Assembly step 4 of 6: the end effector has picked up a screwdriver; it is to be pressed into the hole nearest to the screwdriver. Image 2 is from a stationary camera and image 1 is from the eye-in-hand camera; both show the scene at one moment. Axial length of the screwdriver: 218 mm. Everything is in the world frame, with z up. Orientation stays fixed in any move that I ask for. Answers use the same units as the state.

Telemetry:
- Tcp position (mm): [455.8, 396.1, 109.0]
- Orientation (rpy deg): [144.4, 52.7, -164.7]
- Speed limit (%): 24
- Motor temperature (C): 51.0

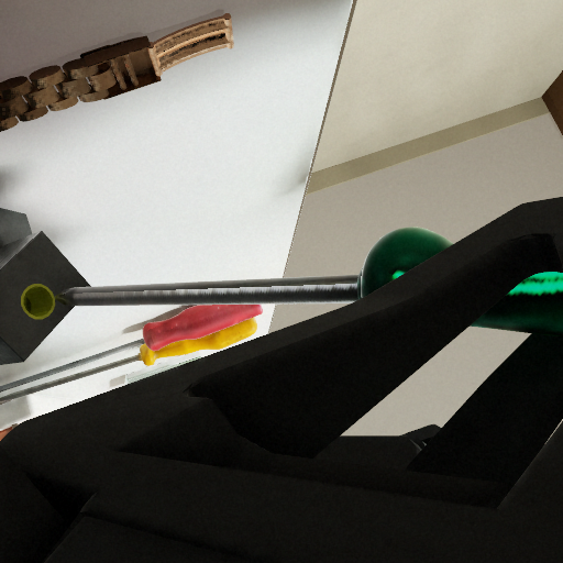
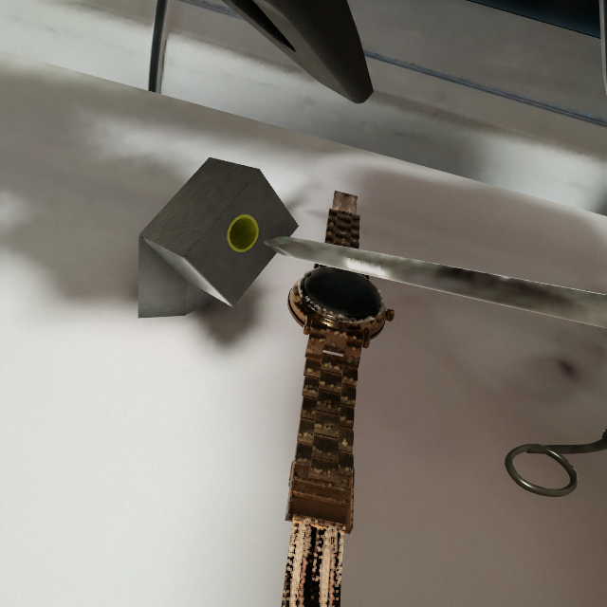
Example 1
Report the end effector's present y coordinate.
396.1
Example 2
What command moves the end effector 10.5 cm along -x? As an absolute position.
[350.8, 396.1, 109.0]
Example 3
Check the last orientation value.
[144.4, 52.7, -164.7]
